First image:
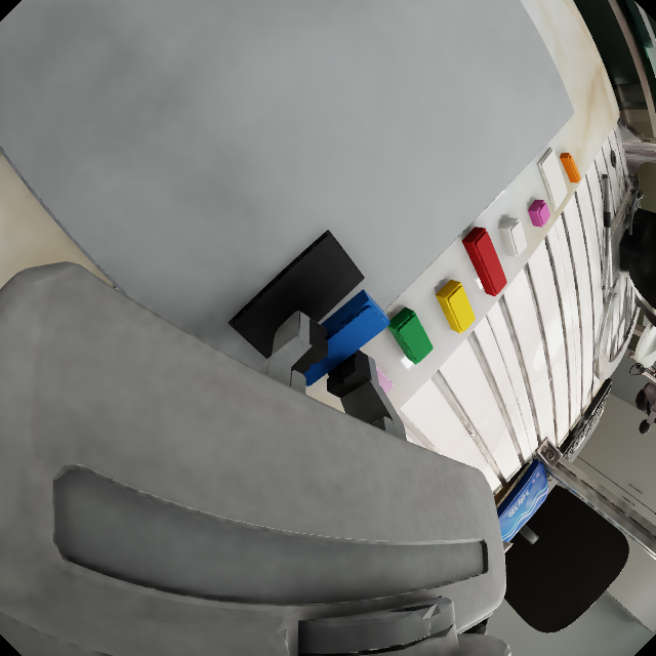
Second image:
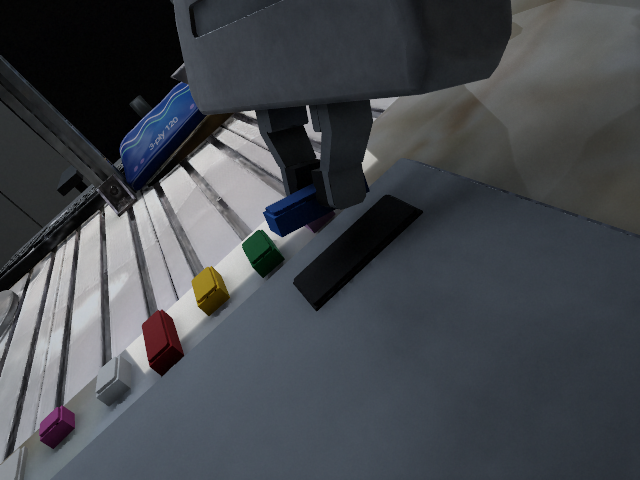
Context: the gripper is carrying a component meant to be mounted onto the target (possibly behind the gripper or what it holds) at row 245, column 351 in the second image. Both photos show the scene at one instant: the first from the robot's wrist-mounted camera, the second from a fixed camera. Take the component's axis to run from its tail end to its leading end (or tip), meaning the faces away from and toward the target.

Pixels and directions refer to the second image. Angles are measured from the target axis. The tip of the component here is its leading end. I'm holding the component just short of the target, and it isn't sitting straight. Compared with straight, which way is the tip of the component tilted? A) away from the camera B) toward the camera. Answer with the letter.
B
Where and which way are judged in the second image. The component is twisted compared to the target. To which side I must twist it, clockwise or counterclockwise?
Clockwise
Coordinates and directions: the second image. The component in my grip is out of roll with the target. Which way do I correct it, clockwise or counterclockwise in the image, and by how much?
Clockwise, by 6°.
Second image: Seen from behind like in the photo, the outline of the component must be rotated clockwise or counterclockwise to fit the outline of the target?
clockwise
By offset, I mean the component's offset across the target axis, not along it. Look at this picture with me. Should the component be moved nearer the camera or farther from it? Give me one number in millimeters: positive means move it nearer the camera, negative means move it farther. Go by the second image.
+16 mm
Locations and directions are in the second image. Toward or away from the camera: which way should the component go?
Toward the camera
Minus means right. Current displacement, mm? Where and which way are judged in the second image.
1 mm
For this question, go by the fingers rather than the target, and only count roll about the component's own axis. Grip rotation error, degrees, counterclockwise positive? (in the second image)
-8°
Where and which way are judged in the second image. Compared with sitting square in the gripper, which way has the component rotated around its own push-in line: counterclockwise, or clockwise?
It has rotated clockwise, by 8 degrees.
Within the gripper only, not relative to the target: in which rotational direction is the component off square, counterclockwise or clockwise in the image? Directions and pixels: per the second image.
Clockwise
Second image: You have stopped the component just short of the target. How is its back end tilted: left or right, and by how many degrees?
Right, 18°
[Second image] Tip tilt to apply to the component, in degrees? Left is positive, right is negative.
-18°
